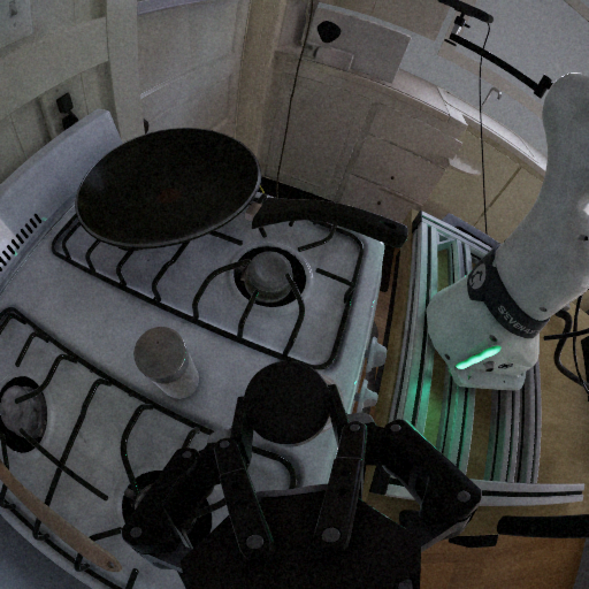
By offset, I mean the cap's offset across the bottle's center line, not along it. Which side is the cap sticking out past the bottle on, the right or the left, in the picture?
left
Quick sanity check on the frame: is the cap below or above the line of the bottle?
Below
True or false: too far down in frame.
True
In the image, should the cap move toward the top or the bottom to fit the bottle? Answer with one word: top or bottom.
top
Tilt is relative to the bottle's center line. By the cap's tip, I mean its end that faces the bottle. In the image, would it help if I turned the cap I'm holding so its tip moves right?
No
